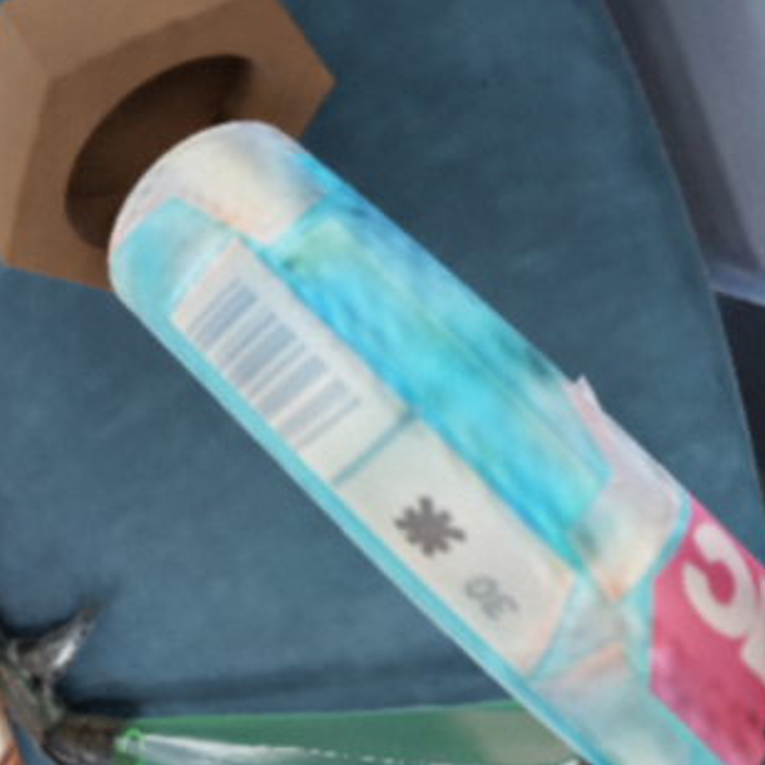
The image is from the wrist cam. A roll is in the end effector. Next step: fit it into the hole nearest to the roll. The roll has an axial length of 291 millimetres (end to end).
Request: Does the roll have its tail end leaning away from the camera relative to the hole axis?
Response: no

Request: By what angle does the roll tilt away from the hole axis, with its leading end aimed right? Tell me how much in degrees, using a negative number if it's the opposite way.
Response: -6

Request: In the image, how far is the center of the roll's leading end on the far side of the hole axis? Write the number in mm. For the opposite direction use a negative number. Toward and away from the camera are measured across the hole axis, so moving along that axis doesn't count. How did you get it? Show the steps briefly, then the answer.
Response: Leading end at [199, 214], hole at [175, 157]
Gap along the axis ≈ 10.6 mm
Pushed straight in, it lands at [176, 184]
Its miss has a component of 21.5 px away from the camera
Scale that way ≈ 2.76 px/mm
Offset = 21.5 / 2.76 = 7.8 mm
Answer: +7.8

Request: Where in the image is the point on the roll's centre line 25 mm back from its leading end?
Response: [268, 279]

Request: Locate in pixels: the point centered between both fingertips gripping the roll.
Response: [732, 709]

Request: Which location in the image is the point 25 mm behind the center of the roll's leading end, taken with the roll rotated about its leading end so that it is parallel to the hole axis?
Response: [263, 294]
